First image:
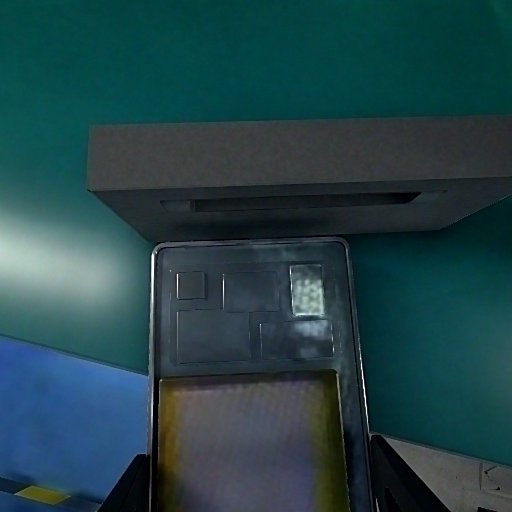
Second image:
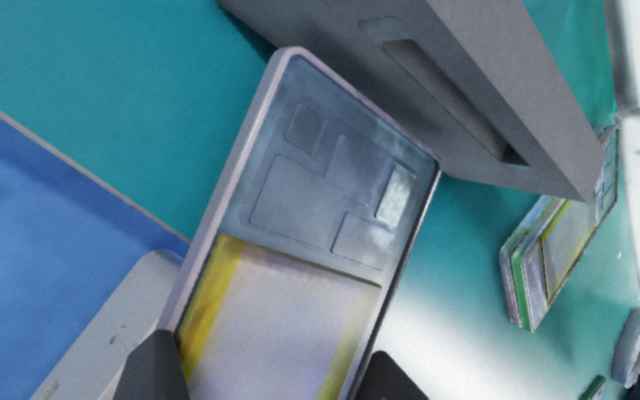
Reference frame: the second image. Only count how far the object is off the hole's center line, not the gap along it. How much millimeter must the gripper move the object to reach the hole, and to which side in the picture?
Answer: 27.1 mm to the right
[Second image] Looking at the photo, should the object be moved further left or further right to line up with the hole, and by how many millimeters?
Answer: Further right, 27.1 mm
